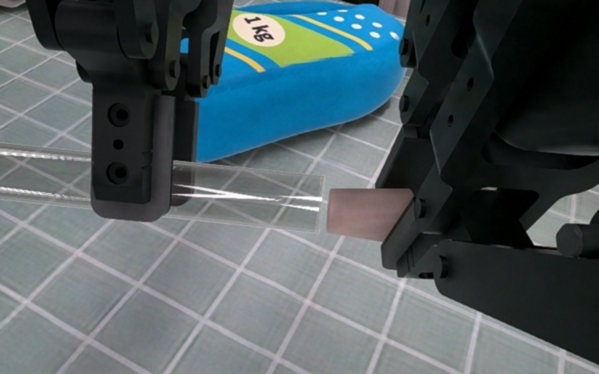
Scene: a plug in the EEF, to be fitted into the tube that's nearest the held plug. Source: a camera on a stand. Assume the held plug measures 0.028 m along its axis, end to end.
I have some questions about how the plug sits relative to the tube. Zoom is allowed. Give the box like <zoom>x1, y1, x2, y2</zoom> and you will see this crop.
<zoom>280, 150, 420, 290</zoom>
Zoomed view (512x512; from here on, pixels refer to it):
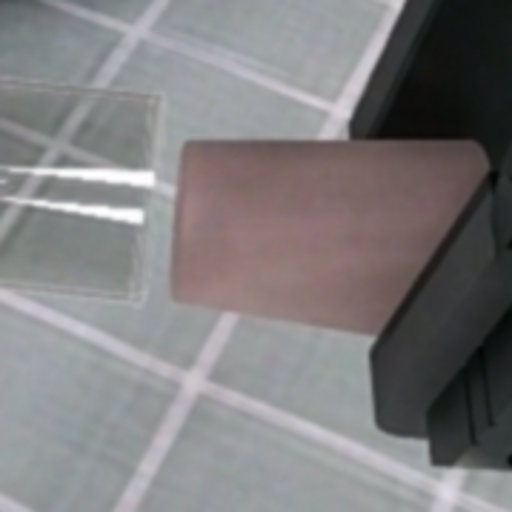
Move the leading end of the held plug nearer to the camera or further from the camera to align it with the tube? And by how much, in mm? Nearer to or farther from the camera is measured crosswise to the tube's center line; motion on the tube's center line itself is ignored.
Can't tell exactly from this view: somewhere between 22.0 mm nearer and 8.0 mm further. A closer look or another angle would help.
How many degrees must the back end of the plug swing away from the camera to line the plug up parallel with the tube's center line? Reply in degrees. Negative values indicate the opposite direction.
0
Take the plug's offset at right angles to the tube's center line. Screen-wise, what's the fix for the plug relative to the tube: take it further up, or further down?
Take it further up on the screen.
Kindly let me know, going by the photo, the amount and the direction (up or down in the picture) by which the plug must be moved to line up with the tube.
Up, 1.7 mm
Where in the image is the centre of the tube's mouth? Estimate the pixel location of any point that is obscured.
(154, 199)
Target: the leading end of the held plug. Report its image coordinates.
(176, 220)
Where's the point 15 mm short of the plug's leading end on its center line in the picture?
(335, 234)
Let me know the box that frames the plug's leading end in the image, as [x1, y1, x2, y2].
[168, 138, 183, 303]
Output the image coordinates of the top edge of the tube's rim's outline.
(164, 106)
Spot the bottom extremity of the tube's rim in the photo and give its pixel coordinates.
(144, 293)
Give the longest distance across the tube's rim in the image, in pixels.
188
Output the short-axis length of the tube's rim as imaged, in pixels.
6
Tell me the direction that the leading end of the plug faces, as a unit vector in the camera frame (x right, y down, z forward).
[-1.00, -0.08, 0.03]
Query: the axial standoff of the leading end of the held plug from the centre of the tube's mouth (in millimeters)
2.5
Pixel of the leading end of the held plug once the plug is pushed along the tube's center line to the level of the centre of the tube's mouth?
(149, 218)
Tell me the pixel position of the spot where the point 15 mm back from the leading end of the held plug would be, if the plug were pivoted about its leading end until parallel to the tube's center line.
(335, 237)
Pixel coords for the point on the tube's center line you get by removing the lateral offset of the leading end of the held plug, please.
(181, 202)
